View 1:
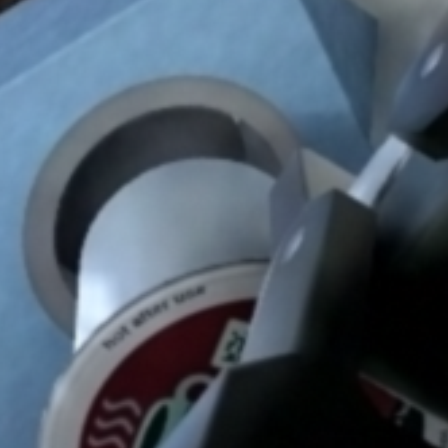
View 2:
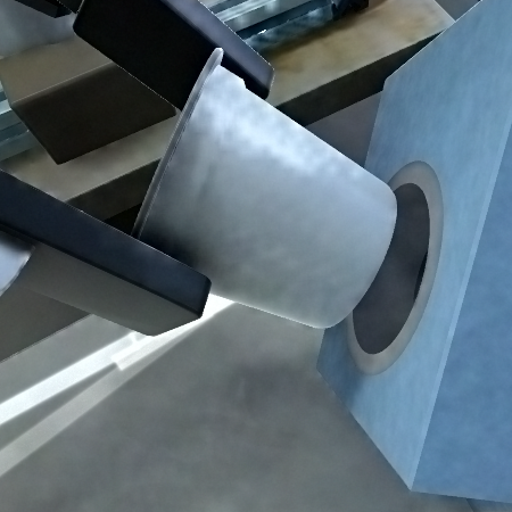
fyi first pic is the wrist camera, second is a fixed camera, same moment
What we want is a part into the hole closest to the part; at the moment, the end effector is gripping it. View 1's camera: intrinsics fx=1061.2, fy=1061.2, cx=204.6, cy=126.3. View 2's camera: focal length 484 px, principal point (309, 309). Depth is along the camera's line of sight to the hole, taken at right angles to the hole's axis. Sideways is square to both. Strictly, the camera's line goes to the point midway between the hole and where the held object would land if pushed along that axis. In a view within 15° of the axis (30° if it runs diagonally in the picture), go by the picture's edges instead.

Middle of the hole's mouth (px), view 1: (176, 224)
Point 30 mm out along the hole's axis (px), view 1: (250, 314)
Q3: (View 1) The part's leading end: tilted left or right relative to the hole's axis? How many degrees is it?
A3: Right, 11°
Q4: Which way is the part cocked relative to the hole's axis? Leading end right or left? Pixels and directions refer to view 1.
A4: Right
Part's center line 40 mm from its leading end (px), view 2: (188, 178)
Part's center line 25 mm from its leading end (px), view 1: (225, 354)
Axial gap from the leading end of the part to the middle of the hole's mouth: 7 mm
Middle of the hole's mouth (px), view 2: (385, 269)
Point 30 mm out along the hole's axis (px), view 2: (256, 238)
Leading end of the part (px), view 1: (197, 260)
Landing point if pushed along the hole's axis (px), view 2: (380, 265)
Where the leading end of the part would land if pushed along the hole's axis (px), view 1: (182, 241)
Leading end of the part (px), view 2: (352, 258)
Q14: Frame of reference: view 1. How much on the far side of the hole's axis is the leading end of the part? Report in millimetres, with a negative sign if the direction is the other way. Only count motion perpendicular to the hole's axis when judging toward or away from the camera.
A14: 3
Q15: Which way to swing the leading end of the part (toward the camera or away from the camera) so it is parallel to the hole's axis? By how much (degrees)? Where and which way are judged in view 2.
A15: Toward, 3°
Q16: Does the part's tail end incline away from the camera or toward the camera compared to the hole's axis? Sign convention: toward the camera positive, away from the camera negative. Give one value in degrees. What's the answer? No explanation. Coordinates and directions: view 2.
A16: 3
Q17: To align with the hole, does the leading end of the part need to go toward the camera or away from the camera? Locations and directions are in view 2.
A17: Toward
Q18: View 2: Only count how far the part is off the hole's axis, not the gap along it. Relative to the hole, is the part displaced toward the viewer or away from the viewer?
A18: Away from the viewer
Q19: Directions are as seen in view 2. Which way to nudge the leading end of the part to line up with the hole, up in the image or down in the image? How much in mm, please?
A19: Down, 1 mm
